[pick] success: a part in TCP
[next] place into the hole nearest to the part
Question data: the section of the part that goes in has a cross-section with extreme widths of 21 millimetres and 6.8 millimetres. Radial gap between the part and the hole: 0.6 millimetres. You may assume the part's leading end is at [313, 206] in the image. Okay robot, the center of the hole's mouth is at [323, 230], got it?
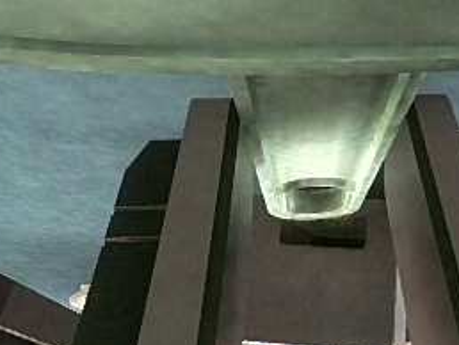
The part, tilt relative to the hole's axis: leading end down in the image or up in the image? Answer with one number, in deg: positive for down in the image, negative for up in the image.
+1
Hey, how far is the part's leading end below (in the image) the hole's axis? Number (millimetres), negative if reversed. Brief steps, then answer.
Leading end at [313, 206], hole at [323, 230]
Gap along the axis ≈ 12.6 mm
Pushed straight in, it lands at [322, 216]
Its miss has a component of 13.9 px up in the image
Scale that way ≈ 3.96 px/mm
Offset = 13.9 / 3.96 = 3.5 mm
Answer: -3.5
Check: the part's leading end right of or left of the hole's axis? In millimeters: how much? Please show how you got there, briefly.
Leading end at [313, 206], hole at [323, 230]
Gap along the axis ≈ 12.6 mm
Pushed straight in, it lands at [322, 216]
Its miss has a component of 0.8 px left
Scale that way ≈ 3.85 px/mm
Offset = 0.8 / 3.85 = 0.2 mm
Answer: Left, 0.2 mm
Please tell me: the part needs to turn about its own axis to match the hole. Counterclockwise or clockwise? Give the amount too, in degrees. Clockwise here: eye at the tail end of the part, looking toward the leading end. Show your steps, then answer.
Across its leading end, its midline runs from [290, 206] to [335, 205]
Matched to the hole, that would run from [291, 203] to [335, 208]
So it's rolled about 8° counterclockwise
Answer: Clockwise, 8°
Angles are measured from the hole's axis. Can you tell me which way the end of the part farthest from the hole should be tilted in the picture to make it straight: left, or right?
Left
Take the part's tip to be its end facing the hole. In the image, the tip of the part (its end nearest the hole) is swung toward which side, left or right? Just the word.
left
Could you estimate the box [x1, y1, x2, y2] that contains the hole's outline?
[278, 212, 367, 249]
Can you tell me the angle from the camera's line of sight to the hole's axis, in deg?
14°
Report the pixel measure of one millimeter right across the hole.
3.9
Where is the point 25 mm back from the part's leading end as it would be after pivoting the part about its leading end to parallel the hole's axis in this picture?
[288, 178]
